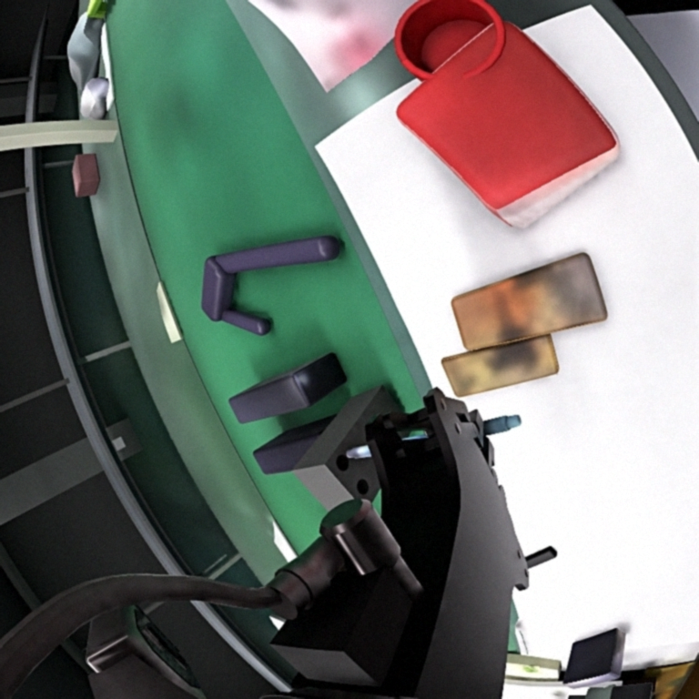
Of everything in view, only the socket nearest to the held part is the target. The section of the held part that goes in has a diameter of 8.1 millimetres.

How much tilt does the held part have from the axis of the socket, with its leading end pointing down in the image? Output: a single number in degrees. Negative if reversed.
-3
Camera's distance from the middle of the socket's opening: 25.6 cm
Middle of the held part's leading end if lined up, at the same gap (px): (346, 462)
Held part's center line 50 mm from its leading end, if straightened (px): (402, 440)
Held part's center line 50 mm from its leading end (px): (398, 445)

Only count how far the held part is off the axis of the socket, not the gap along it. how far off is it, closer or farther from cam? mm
farther, 4.5 mm

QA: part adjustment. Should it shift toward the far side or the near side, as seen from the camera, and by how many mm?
Near side, 4.5 mm
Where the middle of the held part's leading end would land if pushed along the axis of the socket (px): (345, 454)

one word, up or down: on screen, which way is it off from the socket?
up

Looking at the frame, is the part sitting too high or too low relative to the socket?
Too high

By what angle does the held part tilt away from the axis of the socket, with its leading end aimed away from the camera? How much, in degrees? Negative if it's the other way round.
+5

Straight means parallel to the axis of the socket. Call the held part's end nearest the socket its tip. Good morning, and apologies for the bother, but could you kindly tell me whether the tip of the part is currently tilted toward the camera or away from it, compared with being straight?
Away
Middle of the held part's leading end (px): (349, 453)
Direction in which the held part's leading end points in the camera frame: [-0.62, 0.32, 0.71]
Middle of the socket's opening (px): (342, 462)
